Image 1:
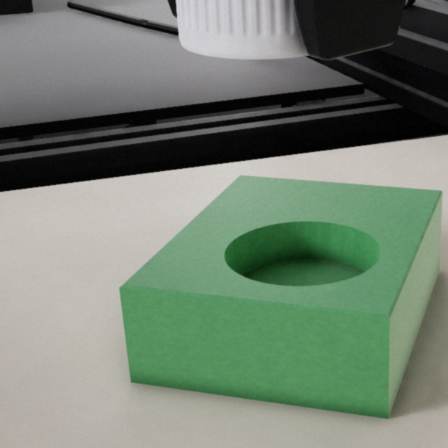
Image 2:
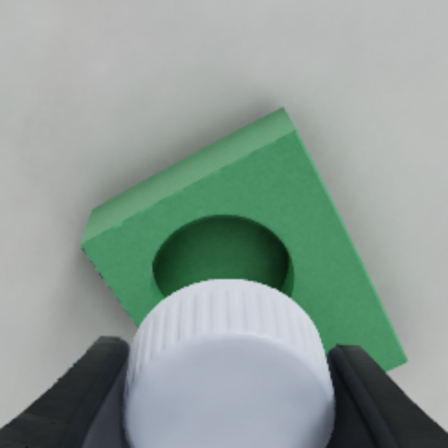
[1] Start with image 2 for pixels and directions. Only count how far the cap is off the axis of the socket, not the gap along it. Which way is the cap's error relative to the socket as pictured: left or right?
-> Left
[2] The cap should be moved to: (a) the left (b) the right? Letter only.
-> b
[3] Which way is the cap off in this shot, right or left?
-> It's off to the left.
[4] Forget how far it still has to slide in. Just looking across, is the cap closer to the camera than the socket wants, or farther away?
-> closer
